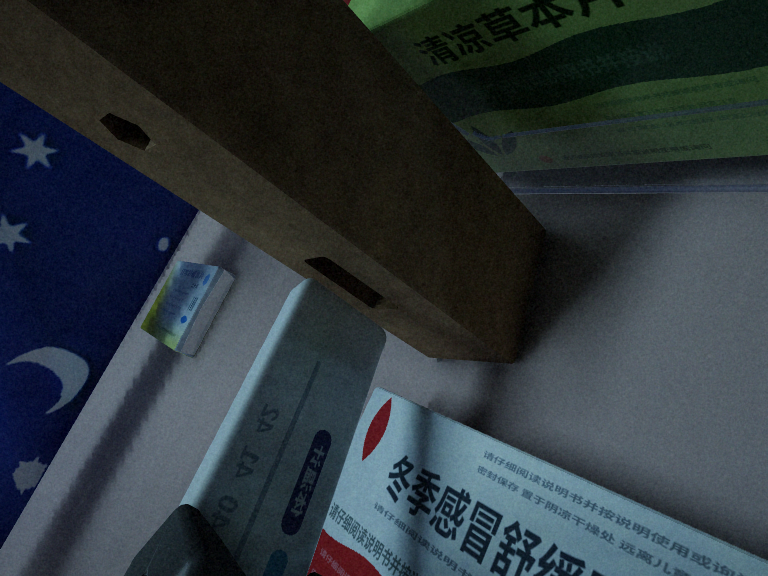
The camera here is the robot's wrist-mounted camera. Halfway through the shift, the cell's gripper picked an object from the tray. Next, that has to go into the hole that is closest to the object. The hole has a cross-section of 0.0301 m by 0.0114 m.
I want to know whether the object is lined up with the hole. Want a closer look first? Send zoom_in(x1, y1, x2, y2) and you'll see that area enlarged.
zoom_in(140, 156, 560, 576)
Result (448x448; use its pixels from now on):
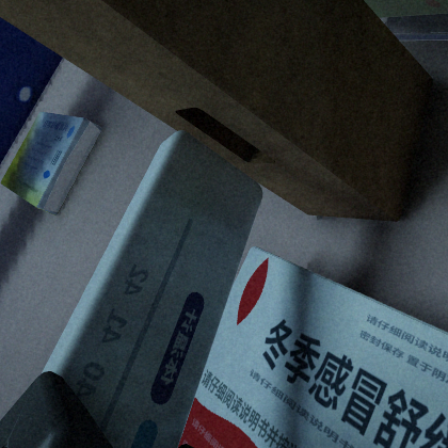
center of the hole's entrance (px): (225, 137)
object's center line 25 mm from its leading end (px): (181, 244)
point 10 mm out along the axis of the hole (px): (212, 172)
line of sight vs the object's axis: 55°
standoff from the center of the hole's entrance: 6.2 mm
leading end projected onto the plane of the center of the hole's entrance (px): (223, 141)
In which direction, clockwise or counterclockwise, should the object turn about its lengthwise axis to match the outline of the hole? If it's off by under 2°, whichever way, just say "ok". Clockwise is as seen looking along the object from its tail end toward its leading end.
clockwise
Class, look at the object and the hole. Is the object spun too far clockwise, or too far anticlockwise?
anticlockwise
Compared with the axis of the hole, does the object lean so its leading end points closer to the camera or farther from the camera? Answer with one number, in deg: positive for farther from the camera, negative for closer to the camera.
18
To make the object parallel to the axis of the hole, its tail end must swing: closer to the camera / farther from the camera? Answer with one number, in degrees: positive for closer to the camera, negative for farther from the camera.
-18
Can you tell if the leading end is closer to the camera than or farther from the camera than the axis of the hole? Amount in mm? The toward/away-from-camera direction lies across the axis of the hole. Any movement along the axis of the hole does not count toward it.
3.6 mm farther
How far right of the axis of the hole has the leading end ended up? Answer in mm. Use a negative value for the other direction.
-0.1
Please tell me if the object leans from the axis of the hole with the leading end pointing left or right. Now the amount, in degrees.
2° right
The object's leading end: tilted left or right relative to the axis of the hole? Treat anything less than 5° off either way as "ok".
ok
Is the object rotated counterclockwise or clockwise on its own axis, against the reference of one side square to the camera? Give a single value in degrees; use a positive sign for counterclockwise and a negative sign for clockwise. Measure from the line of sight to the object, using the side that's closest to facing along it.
-24
